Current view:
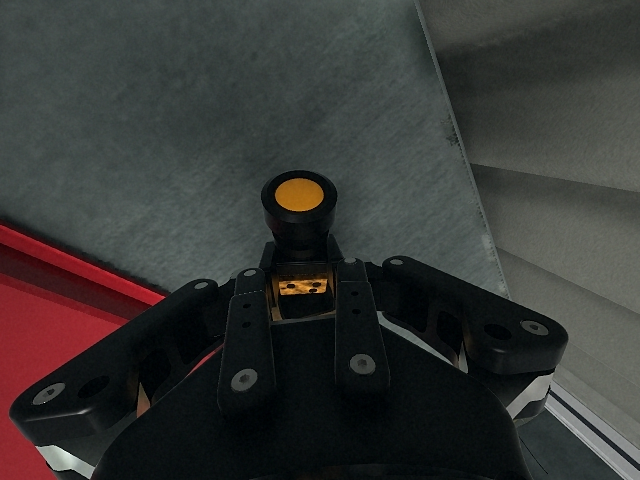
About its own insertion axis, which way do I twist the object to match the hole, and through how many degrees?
Counterclockwise, through 13 degrees.
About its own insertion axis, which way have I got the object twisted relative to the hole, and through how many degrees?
Clockwise, through 13 degrees.
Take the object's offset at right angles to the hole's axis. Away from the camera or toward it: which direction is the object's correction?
Toward the camera.
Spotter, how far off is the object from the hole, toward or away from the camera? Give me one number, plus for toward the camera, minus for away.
-5.2 mm
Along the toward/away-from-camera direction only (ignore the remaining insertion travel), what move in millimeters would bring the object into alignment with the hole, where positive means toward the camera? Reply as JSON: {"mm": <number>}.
{"mm": 5.2}
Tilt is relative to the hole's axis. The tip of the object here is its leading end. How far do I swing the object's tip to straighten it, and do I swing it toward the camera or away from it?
13°, toward the camera
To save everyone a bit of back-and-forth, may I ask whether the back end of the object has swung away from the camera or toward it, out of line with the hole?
Toward
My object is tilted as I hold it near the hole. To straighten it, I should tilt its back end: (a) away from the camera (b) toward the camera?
a
